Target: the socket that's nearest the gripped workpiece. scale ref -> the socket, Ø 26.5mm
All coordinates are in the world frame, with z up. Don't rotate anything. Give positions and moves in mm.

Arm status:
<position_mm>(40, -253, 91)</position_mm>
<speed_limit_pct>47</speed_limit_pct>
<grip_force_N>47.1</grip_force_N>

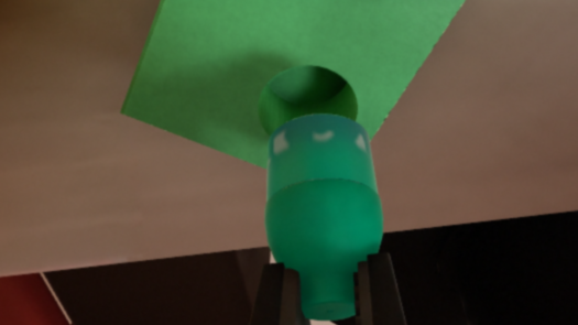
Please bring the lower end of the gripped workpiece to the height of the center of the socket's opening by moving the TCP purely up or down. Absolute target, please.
(40, -253, 69)
